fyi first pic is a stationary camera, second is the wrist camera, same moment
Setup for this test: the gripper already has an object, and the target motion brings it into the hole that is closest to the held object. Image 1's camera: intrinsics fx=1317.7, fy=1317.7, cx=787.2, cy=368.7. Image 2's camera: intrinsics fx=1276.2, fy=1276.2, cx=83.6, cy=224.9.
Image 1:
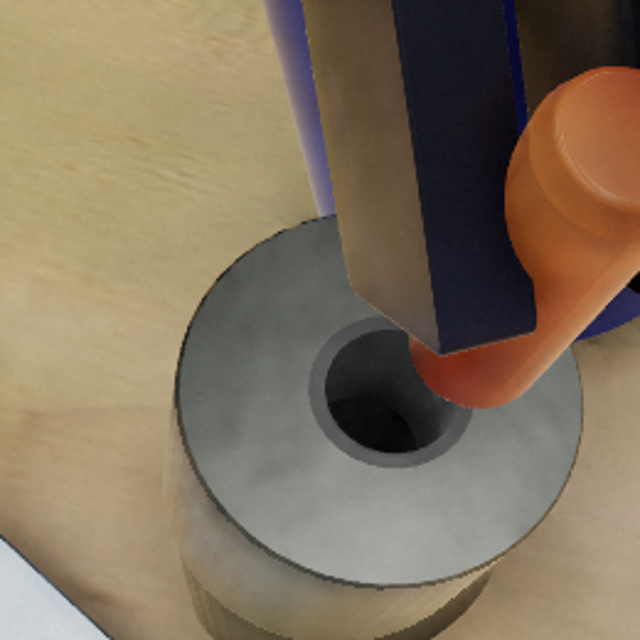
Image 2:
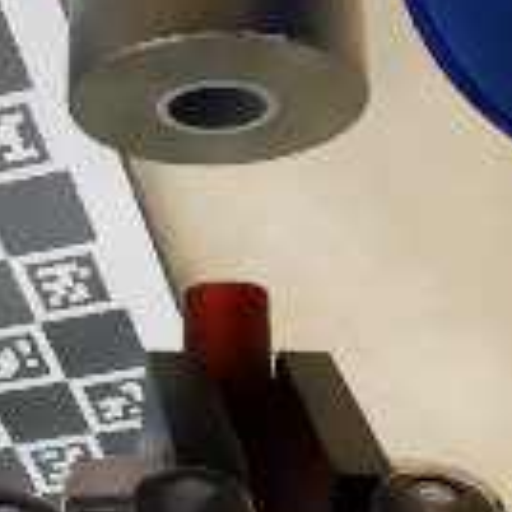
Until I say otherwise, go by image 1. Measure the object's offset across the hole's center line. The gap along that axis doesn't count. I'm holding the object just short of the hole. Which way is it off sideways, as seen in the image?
Right.
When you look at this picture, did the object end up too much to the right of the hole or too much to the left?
right
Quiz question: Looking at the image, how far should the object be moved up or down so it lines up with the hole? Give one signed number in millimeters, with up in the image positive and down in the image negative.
+4 mm
